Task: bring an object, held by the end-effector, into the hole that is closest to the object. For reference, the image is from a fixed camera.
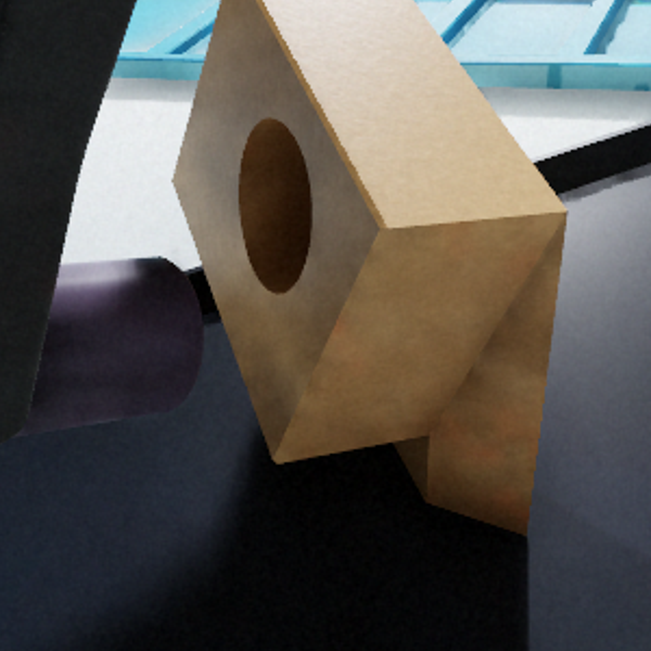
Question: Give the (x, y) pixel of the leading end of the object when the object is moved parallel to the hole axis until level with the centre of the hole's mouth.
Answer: (270, 321)
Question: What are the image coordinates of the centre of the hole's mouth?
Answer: (273, 207)
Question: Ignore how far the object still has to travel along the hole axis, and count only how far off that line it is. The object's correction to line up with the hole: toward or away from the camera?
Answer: Toward
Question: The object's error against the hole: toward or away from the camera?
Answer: Away
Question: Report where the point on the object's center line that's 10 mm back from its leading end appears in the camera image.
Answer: (87, 344)
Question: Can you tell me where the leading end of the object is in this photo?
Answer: (169, 334)
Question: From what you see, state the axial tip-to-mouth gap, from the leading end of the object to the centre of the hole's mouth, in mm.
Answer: 13 mm
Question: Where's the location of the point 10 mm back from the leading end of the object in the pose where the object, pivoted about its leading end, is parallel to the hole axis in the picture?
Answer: (82, 345)
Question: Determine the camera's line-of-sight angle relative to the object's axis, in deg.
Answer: 62 deg
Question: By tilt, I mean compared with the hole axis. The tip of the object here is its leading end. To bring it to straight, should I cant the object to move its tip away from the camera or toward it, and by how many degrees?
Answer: Tip toward the camera, 10°
